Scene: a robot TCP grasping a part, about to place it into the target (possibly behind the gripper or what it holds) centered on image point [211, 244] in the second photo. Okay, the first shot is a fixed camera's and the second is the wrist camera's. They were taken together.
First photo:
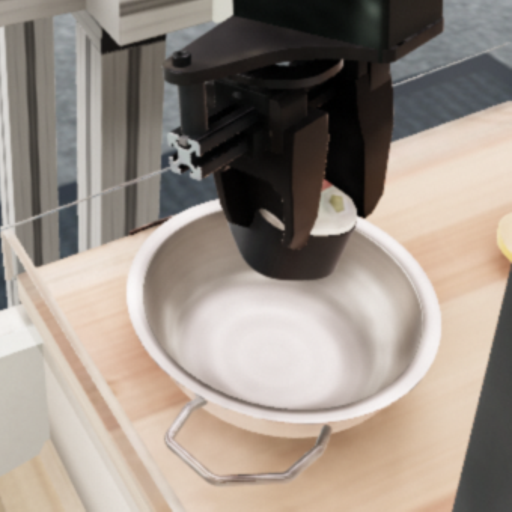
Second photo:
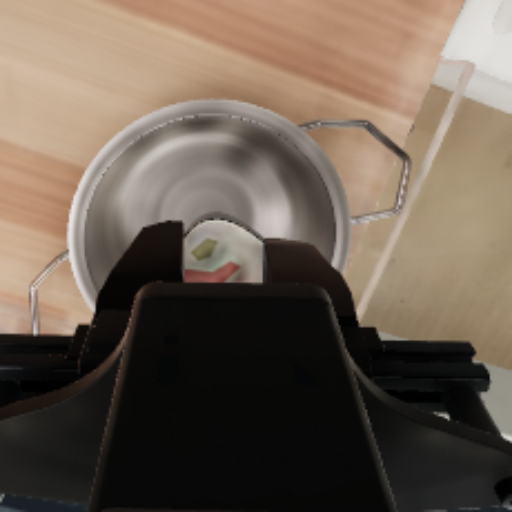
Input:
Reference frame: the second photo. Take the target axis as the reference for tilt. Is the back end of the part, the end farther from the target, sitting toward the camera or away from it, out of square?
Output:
Toward the camera
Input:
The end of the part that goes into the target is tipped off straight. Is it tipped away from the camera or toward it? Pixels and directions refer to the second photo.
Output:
away
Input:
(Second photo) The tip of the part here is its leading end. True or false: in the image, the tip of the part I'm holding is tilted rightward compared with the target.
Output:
True
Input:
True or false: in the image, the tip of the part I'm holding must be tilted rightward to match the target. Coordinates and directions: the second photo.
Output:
False
